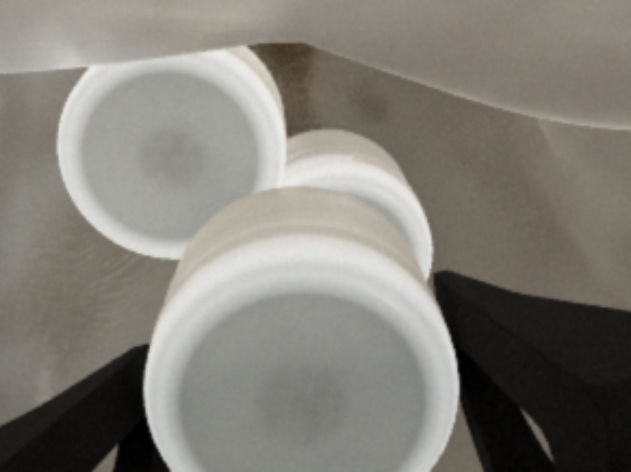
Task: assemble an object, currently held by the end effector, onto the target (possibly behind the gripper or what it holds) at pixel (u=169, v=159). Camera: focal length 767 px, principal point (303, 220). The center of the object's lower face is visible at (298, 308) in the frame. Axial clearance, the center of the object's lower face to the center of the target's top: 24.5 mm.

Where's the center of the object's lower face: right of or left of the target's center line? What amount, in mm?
right, 31.8 mm
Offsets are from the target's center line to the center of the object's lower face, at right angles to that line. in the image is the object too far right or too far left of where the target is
too far right
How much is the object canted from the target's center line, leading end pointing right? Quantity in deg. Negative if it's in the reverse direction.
2
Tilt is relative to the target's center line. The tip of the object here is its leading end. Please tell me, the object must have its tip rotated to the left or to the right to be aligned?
To the left.
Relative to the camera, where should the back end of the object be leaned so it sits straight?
Away from the camera
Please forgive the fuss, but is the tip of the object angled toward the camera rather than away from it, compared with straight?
No
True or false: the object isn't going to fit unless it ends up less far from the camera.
True
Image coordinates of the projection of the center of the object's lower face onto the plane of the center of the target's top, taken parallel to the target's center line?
(294, 261)
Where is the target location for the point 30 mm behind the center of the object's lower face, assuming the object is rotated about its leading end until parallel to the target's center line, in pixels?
(304, 389)
